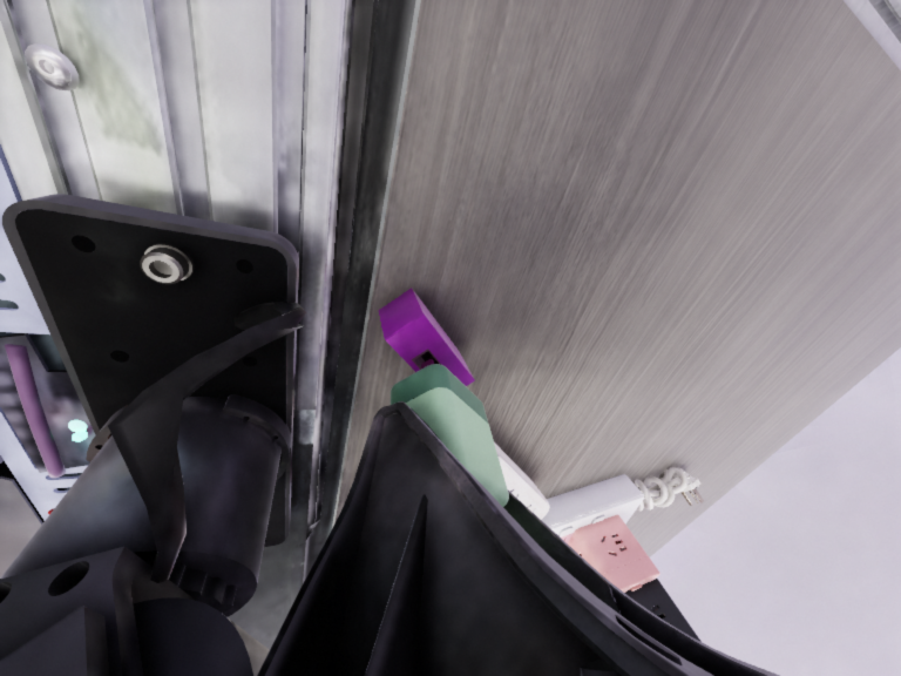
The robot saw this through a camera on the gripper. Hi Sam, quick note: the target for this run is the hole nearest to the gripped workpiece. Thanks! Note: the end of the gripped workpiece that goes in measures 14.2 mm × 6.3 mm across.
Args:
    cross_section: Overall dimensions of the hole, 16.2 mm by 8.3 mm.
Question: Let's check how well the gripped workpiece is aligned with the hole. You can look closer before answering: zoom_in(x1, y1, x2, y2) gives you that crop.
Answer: zoom_in(380, 330, 530, 480)
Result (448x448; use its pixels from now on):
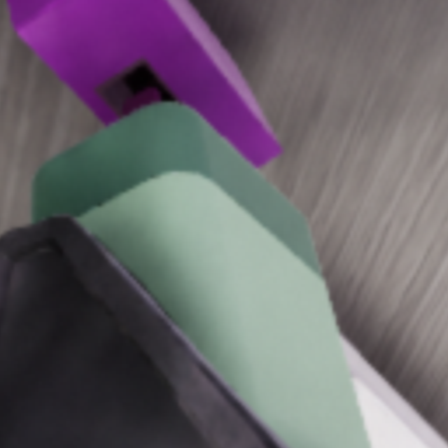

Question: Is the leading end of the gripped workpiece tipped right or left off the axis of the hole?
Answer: right

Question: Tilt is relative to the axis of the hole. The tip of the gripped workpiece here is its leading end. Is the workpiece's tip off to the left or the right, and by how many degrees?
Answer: The right, 9.2°

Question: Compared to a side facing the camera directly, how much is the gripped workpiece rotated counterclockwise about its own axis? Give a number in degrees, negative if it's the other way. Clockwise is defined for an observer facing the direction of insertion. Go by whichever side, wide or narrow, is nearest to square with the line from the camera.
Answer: 27.9

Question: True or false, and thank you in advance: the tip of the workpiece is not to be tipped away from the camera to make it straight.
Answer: False

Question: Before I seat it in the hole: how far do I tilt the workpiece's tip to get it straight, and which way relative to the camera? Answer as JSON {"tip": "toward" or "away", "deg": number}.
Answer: {"tip": "away", "deg": 5.3}

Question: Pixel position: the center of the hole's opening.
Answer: (148,107)

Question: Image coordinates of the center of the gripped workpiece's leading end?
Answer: (162,116)

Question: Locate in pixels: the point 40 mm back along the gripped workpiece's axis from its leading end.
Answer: (199,346)

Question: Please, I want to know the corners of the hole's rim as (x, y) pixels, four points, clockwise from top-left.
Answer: (100,91), (143,63), (193,121), (152,148)

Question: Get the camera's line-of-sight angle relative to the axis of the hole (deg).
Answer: 41.1 deg

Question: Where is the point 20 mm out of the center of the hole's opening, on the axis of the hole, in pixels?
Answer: (180,191)

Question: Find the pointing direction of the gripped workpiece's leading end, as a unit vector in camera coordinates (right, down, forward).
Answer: [-0.16, -0.66, 0.74]

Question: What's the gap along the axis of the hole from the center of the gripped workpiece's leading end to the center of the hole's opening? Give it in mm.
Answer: 3 mm

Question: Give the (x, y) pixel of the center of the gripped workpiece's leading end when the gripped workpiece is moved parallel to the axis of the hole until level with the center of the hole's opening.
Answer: (157,103)

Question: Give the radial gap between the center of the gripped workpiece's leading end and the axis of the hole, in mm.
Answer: 2 mm
